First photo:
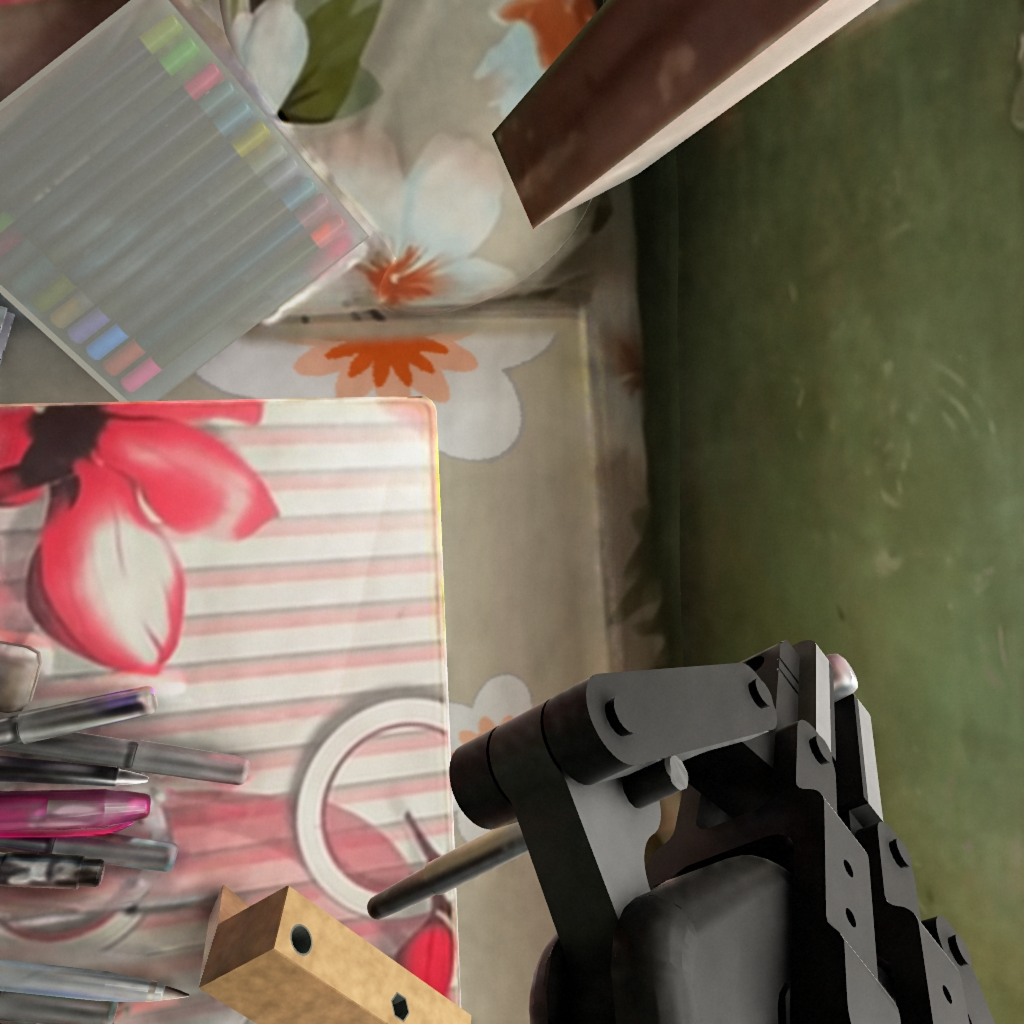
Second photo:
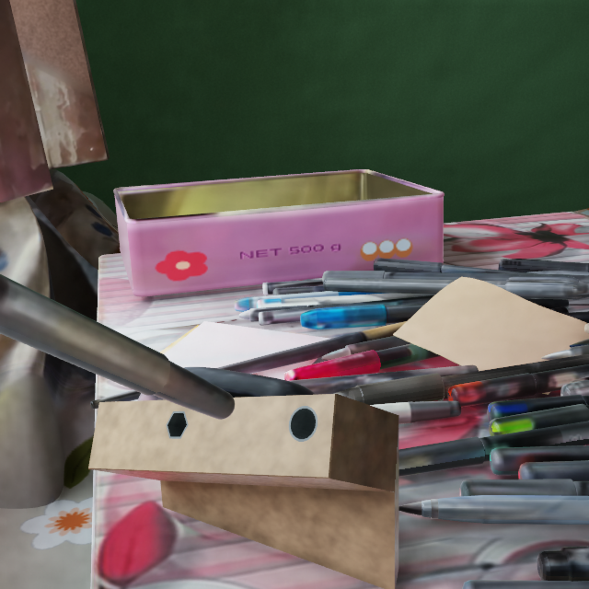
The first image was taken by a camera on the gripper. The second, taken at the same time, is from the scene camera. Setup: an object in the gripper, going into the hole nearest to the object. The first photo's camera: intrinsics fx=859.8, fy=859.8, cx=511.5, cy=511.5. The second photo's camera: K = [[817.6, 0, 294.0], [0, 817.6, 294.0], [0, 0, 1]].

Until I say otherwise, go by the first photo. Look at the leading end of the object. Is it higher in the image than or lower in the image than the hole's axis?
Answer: lower
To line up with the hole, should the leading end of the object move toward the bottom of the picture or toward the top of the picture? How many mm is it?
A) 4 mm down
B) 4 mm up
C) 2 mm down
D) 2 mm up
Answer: D
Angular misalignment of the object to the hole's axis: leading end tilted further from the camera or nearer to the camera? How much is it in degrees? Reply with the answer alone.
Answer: further, 7°
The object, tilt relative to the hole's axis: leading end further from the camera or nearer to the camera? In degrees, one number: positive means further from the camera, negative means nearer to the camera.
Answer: +7
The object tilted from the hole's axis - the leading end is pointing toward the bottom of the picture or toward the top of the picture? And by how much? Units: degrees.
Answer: up, 1°
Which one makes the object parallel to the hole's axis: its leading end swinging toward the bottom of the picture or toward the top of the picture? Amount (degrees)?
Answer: down, 1°
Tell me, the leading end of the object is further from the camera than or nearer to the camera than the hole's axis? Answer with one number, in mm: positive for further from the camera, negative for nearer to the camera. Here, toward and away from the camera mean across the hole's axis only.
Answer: +3
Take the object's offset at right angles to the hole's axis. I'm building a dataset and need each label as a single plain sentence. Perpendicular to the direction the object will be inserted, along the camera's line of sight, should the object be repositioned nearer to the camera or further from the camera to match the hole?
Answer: It should be repositioned nearer to the camera.
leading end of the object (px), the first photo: (373, 909)
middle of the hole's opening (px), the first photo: (301, 939)
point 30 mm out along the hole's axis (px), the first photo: (375, 900)
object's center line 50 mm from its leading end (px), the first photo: (498, 846)
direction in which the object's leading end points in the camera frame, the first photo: [-0.75, 0.53, 0.40]
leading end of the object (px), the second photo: (226, 407)
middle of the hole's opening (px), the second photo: (303, 423)
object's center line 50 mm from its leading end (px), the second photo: (68, 335)
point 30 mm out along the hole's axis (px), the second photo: (225, 401)
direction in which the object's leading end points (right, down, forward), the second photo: [0.53, 0.38, 0.76]
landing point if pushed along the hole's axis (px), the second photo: (292, 425)
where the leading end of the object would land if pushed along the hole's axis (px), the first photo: (309, 943)
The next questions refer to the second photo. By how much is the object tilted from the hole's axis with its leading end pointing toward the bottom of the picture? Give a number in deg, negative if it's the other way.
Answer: +6
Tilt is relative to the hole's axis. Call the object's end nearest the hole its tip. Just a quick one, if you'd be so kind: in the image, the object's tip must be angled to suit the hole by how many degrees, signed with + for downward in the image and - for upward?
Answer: -6°
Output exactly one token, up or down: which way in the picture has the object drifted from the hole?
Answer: down
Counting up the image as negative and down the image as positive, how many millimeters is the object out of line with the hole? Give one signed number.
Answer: +1 mm
